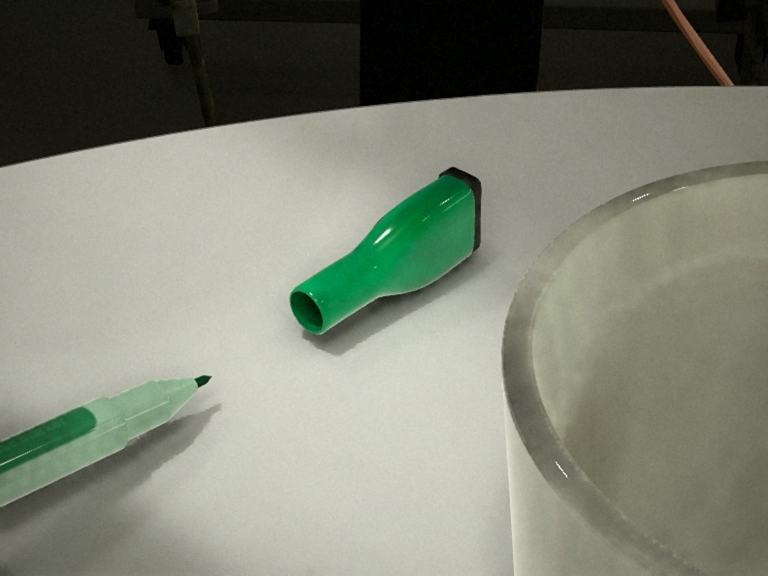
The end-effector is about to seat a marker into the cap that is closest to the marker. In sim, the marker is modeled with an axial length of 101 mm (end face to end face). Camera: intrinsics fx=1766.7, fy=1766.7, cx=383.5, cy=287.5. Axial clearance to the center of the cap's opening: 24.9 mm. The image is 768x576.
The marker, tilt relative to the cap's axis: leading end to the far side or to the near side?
Far side

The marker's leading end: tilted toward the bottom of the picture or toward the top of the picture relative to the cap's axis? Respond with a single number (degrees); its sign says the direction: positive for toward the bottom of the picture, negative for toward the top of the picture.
7

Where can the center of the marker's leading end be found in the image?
(212, 375)

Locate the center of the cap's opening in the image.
(306, 311)

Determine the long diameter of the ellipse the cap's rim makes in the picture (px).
45

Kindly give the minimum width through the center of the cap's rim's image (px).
24

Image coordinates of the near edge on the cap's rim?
(317, 304)

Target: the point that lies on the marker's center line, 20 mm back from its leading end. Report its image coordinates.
(131, 413)

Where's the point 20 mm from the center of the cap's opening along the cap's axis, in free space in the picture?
(231, 360)

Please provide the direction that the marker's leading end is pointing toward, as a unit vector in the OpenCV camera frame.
[0.67, -0.31, 0.67]

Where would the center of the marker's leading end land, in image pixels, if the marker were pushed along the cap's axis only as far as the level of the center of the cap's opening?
(306, 314)

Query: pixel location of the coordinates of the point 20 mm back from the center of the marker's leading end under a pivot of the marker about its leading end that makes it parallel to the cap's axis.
(131, 429)

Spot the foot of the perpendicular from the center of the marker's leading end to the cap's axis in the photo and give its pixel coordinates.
(212, 373)

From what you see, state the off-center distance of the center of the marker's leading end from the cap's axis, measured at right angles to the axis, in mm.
0.8
